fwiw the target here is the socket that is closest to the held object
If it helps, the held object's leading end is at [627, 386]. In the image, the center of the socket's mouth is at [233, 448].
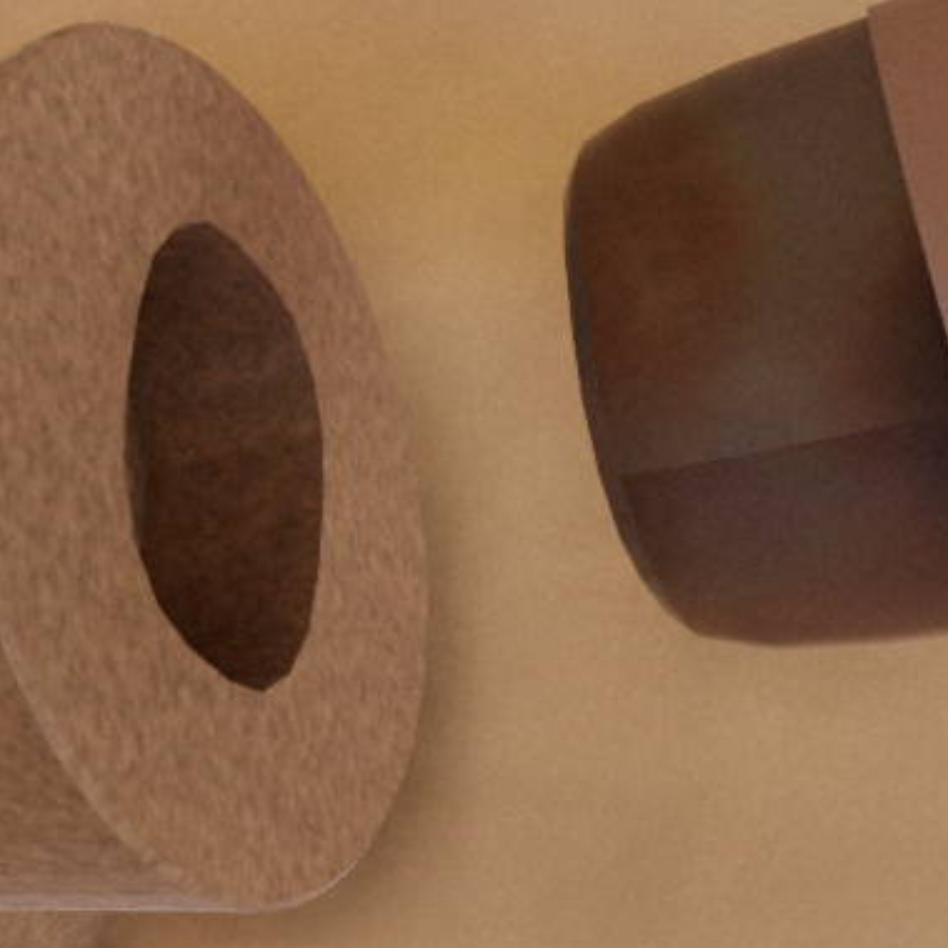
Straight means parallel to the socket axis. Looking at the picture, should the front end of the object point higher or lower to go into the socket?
higher
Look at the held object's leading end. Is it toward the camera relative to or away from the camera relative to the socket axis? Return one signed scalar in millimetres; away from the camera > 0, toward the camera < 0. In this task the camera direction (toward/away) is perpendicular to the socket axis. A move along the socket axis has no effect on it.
-4
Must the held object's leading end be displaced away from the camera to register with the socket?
yes
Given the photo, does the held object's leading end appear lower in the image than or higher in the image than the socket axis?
lower
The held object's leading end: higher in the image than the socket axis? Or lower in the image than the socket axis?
lower
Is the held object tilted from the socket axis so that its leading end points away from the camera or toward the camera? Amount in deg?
toward, 3°
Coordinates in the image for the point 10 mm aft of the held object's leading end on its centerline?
[841, 334]
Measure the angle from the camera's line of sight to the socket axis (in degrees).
63°
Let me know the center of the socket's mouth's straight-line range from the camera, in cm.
10.8 cm
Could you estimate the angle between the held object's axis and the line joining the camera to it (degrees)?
79°
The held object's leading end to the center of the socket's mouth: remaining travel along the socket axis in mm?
26 mm
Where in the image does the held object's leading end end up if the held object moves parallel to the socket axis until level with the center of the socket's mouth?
[208, 476]
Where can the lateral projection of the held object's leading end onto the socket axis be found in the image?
[642, 356]
